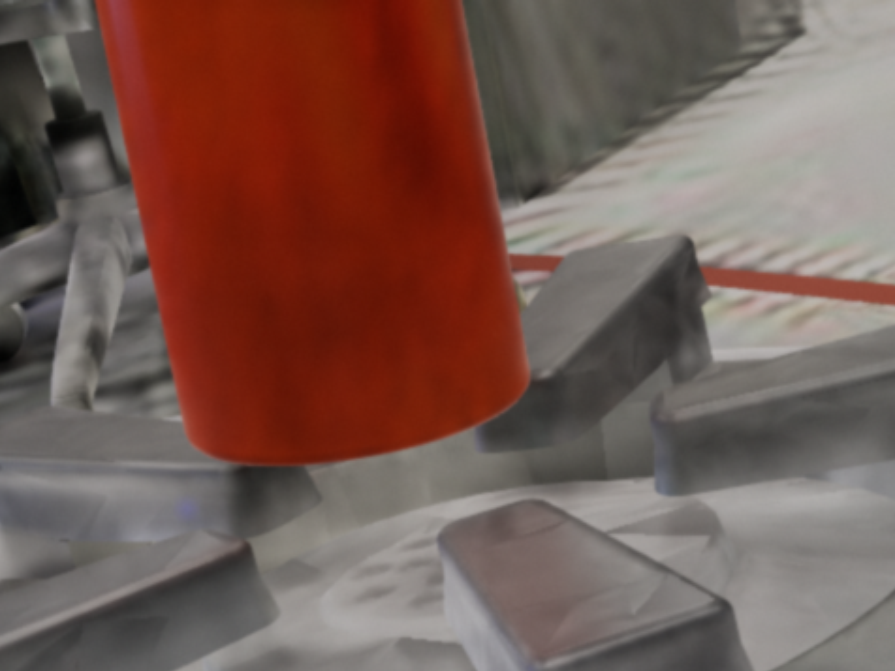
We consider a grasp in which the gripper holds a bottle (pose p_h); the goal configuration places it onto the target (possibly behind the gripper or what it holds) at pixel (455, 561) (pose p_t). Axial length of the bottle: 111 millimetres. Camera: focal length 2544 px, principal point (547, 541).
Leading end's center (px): (360, 413)
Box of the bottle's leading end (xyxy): [188, 361, 531, 471]
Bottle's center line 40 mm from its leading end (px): (289, 23)
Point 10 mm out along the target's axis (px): (432, 472)
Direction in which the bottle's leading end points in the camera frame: [0.15, 0.94, 0.32]
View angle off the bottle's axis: 75 degrees
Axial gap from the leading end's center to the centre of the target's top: 17.7 mm
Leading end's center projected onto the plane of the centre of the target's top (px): (402, 570)

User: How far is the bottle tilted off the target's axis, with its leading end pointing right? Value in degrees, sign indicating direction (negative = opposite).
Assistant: -4

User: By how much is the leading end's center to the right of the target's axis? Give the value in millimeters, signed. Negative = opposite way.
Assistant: -5.7

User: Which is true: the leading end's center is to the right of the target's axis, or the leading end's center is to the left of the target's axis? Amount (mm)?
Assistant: Left, 5.7 mm

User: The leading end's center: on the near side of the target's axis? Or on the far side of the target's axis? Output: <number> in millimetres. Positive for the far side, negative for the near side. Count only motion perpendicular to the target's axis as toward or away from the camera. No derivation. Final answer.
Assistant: 1.4
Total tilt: 4 degrees
